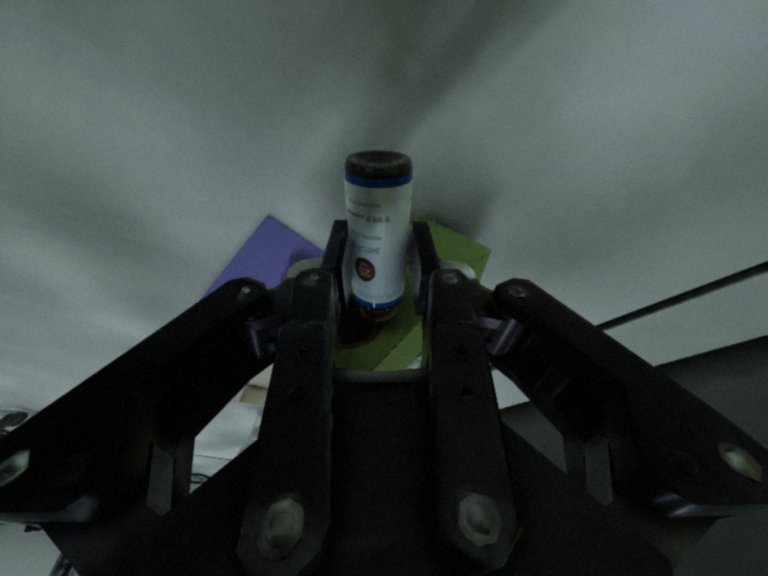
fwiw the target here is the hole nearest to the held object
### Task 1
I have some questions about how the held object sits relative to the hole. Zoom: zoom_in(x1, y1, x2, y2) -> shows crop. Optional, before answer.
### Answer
zoom_in(190, 90, 490, 390)
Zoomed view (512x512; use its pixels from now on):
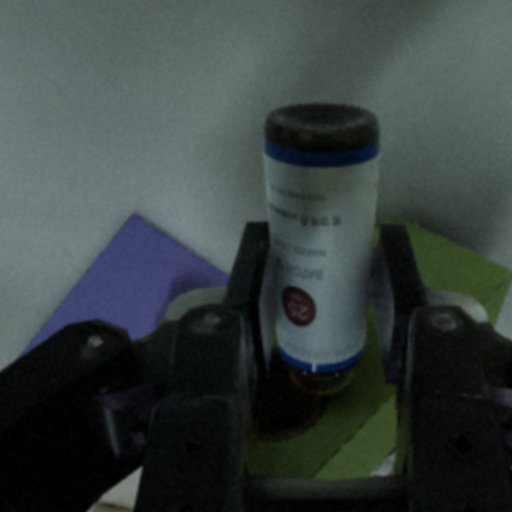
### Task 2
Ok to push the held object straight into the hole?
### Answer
No. Swing the held object's tail end 9° toward the camera, pivoting on its leading end. Move the held object 14.5 mm left. Then slide it straight in.
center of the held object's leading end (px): [321, 372]
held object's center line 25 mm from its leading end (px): [321, 301]
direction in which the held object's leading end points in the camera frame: [-0.01, 0.78, 0.63]
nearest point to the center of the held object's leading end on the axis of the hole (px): [272, 381]
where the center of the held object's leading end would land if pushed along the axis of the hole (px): [321, 381]
